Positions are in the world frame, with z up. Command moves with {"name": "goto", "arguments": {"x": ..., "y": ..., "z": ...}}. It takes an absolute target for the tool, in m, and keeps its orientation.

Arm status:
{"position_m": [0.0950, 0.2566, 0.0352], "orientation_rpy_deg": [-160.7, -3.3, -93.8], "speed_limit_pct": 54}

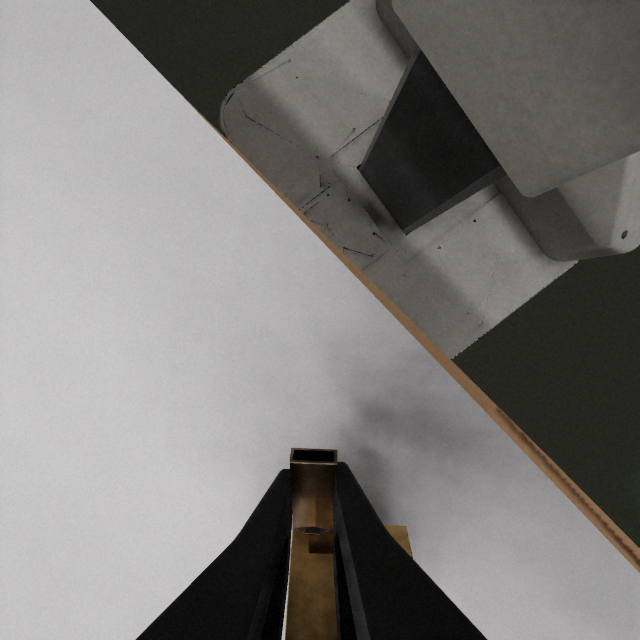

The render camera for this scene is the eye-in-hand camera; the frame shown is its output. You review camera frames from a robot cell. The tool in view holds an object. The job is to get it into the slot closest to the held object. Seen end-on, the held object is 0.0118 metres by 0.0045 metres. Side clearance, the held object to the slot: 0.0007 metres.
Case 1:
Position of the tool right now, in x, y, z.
[0.0950, 0.2566, 0.0352]
